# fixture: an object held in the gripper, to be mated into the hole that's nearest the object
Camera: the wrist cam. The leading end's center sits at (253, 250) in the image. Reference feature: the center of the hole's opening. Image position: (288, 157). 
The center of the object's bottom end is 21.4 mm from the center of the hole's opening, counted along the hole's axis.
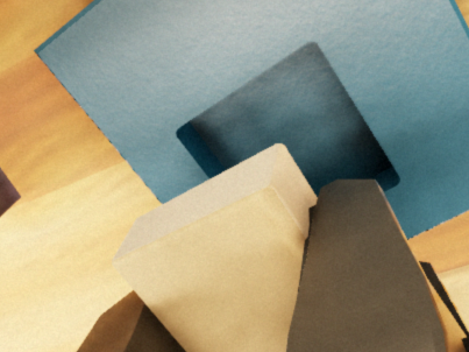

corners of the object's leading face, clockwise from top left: (133, 218), (282, 138), (372, 281), (229, 339)
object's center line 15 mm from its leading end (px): (238, 304)
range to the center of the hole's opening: 12.3 cm
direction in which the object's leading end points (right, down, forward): [0.12, -0.57, 0.81]
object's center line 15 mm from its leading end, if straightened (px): (239, 304)
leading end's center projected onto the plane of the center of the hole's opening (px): (269, 191)

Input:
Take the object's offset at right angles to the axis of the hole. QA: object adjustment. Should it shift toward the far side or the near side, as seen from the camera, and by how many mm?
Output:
Near side, 8 mm

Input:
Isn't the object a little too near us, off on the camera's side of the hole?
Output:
No

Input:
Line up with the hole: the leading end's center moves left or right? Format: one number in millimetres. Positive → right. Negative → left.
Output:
2

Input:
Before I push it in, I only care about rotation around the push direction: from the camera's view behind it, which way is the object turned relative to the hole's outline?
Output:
Clockwise

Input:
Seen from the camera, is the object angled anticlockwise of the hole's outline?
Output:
No

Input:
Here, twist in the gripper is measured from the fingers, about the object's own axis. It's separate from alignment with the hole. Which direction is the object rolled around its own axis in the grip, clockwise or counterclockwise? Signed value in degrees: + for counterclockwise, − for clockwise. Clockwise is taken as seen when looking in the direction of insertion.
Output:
-1
